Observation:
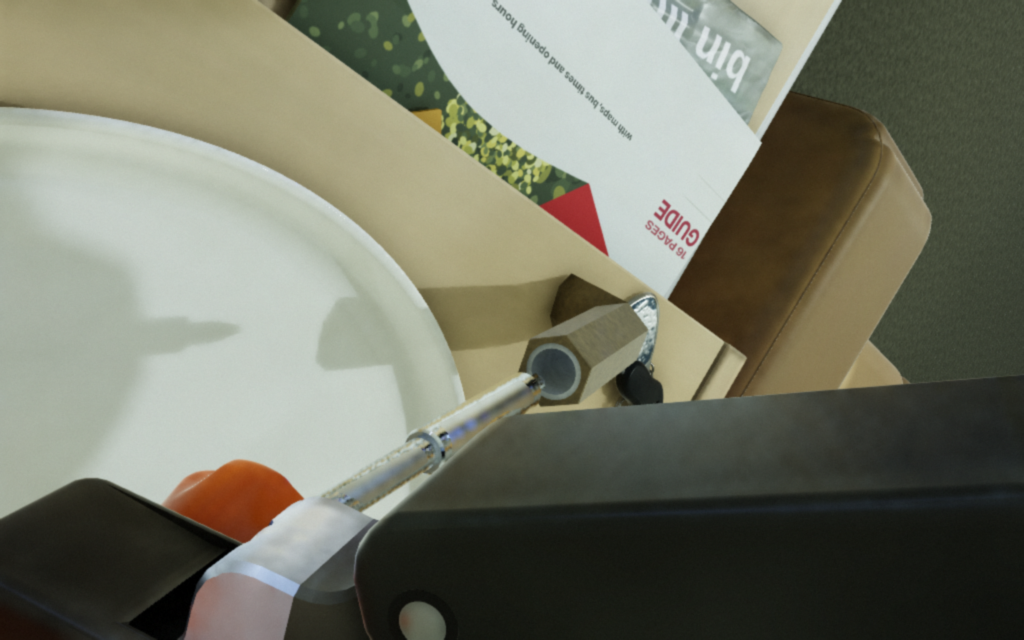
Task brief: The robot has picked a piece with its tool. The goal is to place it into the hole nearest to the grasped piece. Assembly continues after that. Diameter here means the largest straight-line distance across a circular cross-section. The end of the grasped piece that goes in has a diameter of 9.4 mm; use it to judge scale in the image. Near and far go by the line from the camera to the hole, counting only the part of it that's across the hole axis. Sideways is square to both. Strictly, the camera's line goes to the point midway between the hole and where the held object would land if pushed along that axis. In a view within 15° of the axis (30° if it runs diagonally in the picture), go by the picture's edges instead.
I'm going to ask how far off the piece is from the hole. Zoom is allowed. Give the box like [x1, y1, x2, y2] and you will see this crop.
[480, 280, 650, 450]
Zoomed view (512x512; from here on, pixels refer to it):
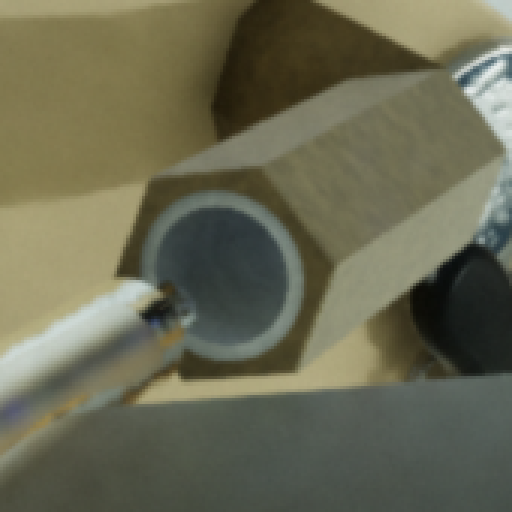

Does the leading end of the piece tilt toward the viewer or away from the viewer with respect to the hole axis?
Toward

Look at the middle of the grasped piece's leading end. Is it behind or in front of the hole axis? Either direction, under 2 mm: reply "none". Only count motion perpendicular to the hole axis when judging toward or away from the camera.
In front

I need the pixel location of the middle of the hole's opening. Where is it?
(220, 276)

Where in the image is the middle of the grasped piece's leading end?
(187, 299)

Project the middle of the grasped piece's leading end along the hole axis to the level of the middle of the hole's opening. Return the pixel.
(265, 251)

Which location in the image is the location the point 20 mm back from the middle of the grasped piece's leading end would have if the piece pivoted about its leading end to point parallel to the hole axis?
(92, 358)
